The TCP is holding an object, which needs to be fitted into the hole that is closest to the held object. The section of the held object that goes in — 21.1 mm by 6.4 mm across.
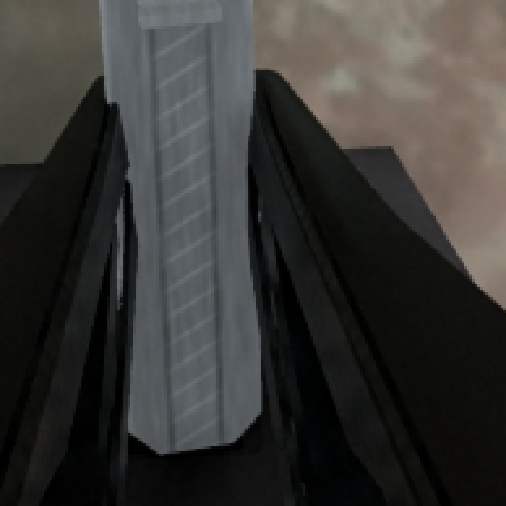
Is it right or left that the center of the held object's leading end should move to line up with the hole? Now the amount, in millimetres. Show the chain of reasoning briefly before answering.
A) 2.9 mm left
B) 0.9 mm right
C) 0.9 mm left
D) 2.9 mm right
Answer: Leading end at [194, 429], hole at [176, 426]
Gap along the axis ≈ 0.6 mm
Pushed straight in, it lands at [194, 432]
Its miss has a component of 17.9 px right
Scale that way ≈ 6.27 px/mm
Offset = 17.9 / 6.27 = 2.9 mm
Answer: A
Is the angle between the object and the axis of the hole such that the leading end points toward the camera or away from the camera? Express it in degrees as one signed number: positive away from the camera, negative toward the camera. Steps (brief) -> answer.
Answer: If it were straight, the object would be seen about 42° from end-on
It's seen about 35° from end-on
Its tail end leans 42 - 35 = 7° toward the camera, so its leading end points away from the camera
Answer: +7
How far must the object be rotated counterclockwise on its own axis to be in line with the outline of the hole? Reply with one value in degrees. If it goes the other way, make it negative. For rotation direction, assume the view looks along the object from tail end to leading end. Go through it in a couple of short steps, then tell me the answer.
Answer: Across its leading end, its midline runs from [148, 436] to [239, 422]
Matched to the hole, that would run from [148, 430] to [240, 428]
So it's rolled about 6° counterclockwise
Answer: -6
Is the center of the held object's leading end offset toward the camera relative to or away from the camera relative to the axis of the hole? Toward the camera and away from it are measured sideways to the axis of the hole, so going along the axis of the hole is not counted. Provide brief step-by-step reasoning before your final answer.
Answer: Leading end at [194, 429], hole at [176, 426]
Gap along the axis ≈ 0.6 mm
Pushed straight in, it lands at [194, 432]
Its miss has a component of 7.8 px toward the camera
Scale that way ≈ 6.83 px/mm
Offset = 7.8 / 6.83 = 1.1 mm
Answer: Toward
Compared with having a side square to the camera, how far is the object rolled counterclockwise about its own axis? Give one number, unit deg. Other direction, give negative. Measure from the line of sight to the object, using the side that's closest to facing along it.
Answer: +6
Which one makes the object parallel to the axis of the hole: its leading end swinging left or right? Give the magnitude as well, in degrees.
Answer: Right, 1 degree
